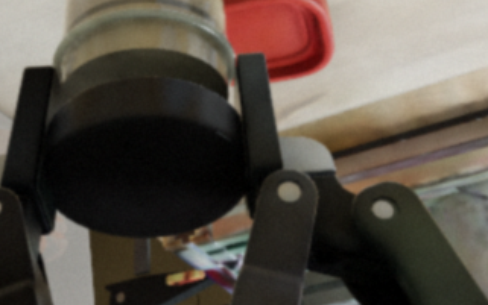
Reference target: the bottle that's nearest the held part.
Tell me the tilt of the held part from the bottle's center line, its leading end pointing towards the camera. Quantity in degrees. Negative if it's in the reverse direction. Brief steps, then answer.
Leading end at (147, 145)
10 mm back along its center line: (147, 178)
If it were straight, that would be at (147, 181)
The difference has a component of 2.7 px nearer to the camera
At about 1.98 px/mm, that's 2.7 / 1.98 = 1.4 mm
Its tail end leans asin(1.4 / 10) = 8° that way, so its leading end points further from the camera
Answer: -8
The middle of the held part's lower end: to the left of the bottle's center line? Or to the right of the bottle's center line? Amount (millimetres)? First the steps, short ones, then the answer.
Leading end at (147, 145), bottle at (145, 100)
Gap along the axis ≈ 15.5 mm
Pushed straight on, it lands at (147, 94)
Its miss has a component of 1.6 px to the right
Scale that way ≈ 3.76 px/mm
Offset = 1.6 / 3.76 = 0.4 mm
Answer: 0.4 mm right
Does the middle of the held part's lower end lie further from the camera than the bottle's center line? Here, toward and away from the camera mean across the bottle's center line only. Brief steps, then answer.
Leading end at (147, 145), bottle at (145, 100)
Gap along the axis ≈ 15.5 mm
Pushed straight on, it lands at (147, 94)
Its miss has a component of 6.2 px nearer to the camera
Scale that way ≈ 2.14 px/mm
Offset = 6.2 / 2.14 = 2.9 mm
Answer: No
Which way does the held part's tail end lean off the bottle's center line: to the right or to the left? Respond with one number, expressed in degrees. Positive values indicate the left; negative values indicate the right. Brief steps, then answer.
Leading end at (147, 145)
10 mm back along its center line: (147, 178)
If it were straight, that would be at (147, 181)
The difference has a component of 0.5 px to the left
At about 4.2 px/mm, that's 0.5 / 4.2 = 0.1 mm
Its tail end leans asin(0.1 / 10) = 1° that way, so its leading end points to the right
Answer: 1
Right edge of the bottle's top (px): (229, 98)
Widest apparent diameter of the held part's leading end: 201 px
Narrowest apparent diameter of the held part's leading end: 126 px
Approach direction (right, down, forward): [-0.07, -0.75, 0.65]
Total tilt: 8°
